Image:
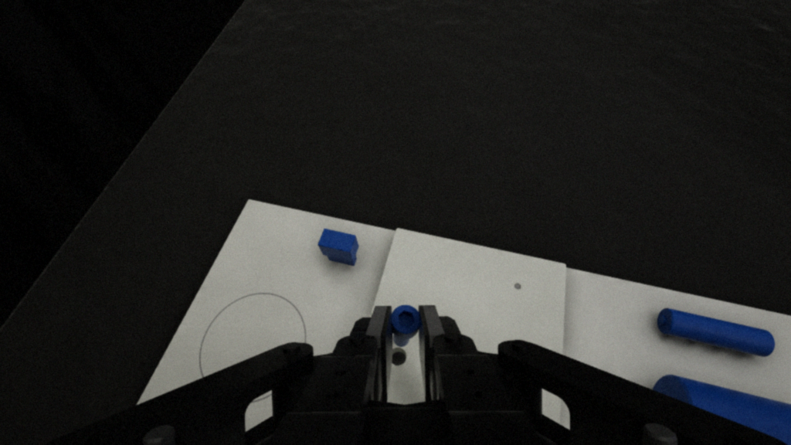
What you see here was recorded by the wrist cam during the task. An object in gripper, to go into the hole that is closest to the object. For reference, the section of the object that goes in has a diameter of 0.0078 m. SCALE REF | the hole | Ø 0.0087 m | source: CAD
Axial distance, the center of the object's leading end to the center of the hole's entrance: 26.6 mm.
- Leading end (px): (401, 338)
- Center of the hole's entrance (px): (397, 356)
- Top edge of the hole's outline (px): (397, 347)
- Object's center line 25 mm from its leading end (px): (405, 320)
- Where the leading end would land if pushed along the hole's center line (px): (402, 349)
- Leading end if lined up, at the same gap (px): (395, 346)

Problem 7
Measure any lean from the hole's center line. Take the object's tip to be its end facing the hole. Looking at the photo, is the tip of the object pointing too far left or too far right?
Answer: It's pointing too far left.

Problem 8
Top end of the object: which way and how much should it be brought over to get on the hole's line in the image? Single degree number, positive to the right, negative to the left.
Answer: -6°

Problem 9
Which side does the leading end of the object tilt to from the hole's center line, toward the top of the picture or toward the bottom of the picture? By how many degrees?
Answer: Down, 5 degrees

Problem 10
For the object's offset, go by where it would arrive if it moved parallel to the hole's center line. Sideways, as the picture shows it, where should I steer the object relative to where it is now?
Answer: Further left

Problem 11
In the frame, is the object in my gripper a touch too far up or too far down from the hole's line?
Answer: up

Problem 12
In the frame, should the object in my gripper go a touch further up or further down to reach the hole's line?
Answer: down
